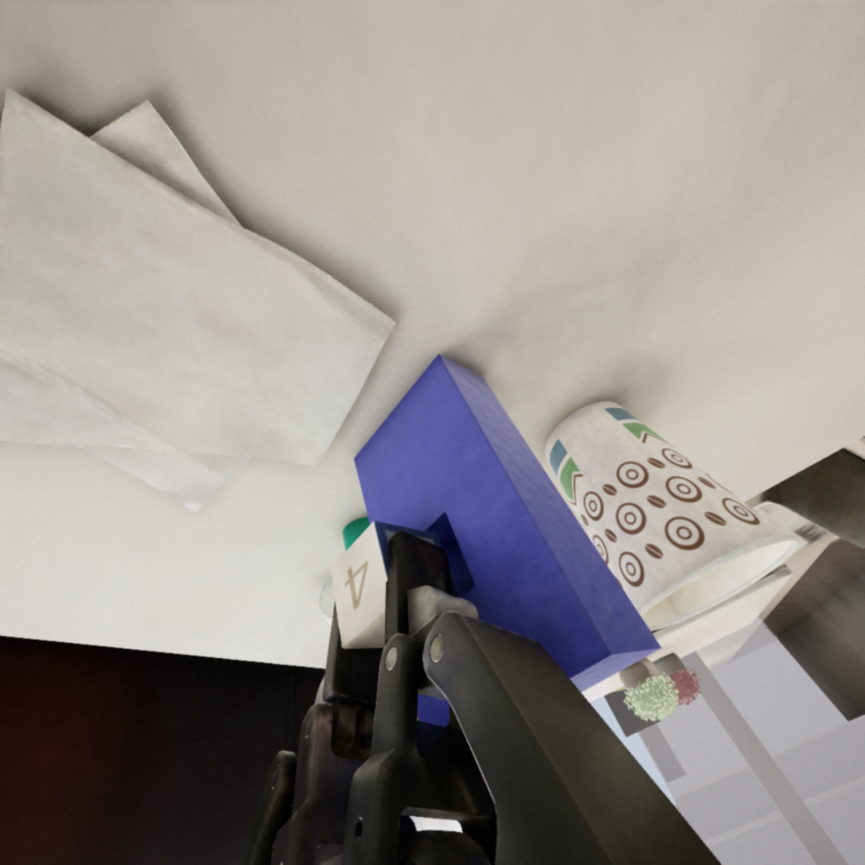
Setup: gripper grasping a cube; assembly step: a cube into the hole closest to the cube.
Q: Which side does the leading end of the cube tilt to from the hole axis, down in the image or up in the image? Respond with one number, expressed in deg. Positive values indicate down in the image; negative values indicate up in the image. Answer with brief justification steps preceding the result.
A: Leading end at x=425, y=588
30 mm back along its center line: x=358, y=582
If it were straight, that would be at x=358, y=585
The difference has a component of 2.5 px up in the image
At about 3.2 px/mm, that's 2.5 / 3.2 = 0.8 mm
Its rear end leans asin(0.8 / 30) = 2° that way, so its leading end points down in the image
Answer: +2
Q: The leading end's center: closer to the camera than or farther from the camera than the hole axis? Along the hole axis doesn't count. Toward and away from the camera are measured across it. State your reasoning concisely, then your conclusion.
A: Leading end at x=425, y=588, hole at x=433, y=569
Gap along the axis ≈ 0.9 mm
Pushed straight in, it lands at x=426, y=589
Its miss has a component of 5.0 px farther from the camera
Scale that way ≈ 1.77 px/mm
Offset = 5.0 / 1.77 = 2.8 mm
Answer: Farther
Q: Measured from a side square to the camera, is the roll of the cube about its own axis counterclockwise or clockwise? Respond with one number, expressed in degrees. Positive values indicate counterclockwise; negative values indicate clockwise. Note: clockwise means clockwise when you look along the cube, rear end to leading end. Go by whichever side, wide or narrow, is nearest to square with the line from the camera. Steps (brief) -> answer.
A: Across its leading end, its midline runs from x=414, y=554 to x=437, y=628
Square to the camera, that would run from x=428, y=548 to x=421, y=632
So it's rolled about 33° counterclockwise
Answer: +33
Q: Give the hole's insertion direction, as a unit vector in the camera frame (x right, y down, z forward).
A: [0.73, 0.28, 0.62]
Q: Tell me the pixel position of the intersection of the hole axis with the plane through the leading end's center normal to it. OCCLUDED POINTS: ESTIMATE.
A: x=431, y=569
